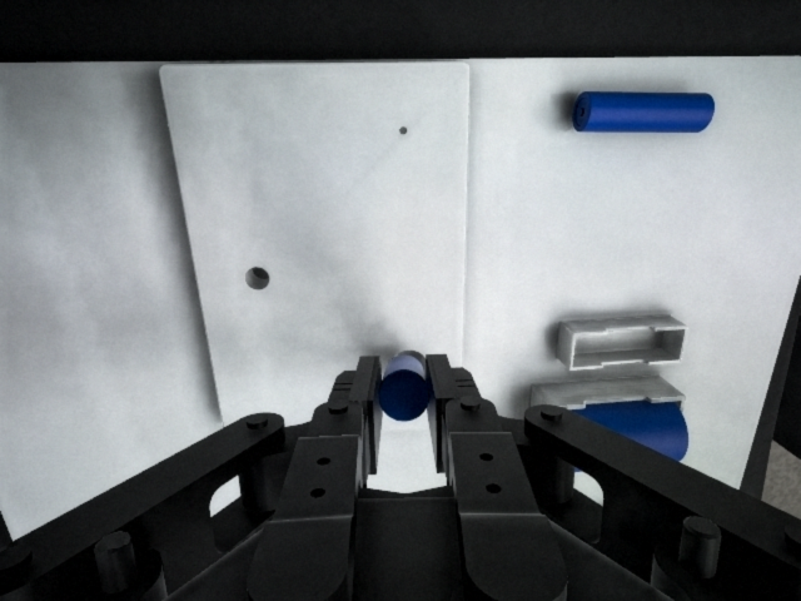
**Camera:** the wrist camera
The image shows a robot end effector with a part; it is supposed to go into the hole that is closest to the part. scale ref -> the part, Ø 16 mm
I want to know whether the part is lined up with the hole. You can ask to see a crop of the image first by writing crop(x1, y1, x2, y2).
crop(290, 280, 530, 520)
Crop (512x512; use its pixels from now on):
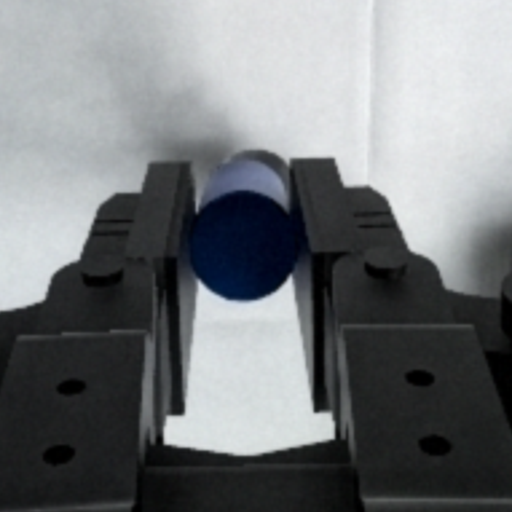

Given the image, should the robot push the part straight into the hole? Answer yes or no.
No. Tilt the part's rear end 22.3° further from the camera, pivoting on its leading end. Move the part 2.2 mm to the right and 2.1 mm further from the camera. Then guide it straight in.
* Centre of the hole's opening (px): (252, 187)
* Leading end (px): (244, 200)
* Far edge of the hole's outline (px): (261, 223)
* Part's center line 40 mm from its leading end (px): (243, 236)
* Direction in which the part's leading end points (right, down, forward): [0.01, 0.03, 1.00]
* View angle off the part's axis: 7.6°
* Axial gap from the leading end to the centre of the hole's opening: 8.1 mm
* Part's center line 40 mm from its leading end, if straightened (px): (274, 326)
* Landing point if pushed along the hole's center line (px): (240, 181)
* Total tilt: 22.4°
